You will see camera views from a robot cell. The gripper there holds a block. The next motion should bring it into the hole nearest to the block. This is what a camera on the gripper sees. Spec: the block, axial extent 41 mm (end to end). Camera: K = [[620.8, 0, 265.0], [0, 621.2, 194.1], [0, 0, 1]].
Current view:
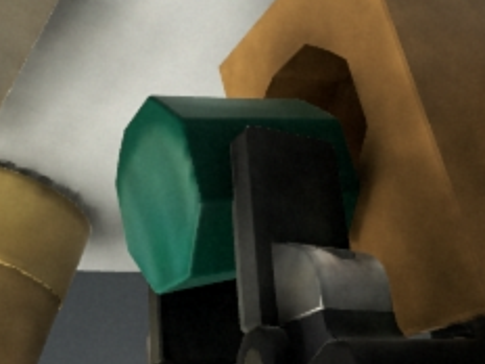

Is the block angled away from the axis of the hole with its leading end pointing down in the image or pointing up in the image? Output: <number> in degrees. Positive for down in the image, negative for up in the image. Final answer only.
-0.8
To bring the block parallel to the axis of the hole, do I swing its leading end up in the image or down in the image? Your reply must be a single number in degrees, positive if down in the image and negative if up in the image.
+0.8
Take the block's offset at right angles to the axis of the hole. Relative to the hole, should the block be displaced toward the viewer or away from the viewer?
Away from the viewer
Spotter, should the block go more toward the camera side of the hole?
No
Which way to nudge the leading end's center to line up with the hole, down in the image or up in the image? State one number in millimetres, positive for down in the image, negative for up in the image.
-14
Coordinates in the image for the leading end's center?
(303, 184)
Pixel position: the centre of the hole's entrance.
(306, 129)
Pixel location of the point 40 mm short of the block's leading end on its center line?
(152, 195)
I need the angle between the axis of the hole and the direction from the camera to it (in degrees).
51.9°
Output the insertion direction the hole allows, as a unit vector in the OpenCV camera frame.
[0.83, -0.05, 0.56]
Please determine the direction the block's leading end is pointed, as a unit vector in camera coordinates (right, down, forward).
[0.82, -0.06, 0.57]
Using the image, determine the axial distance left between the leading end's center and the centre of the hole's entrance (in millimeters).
3 mm
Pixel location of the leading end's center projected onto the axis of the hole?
(295, 129)
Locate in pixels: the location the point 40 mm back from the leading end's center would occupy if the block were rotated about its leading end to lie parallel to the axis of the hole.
(152, 192)
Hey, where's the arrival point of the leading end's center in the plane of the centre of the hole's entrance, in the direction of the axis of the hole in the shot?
(314, 184)
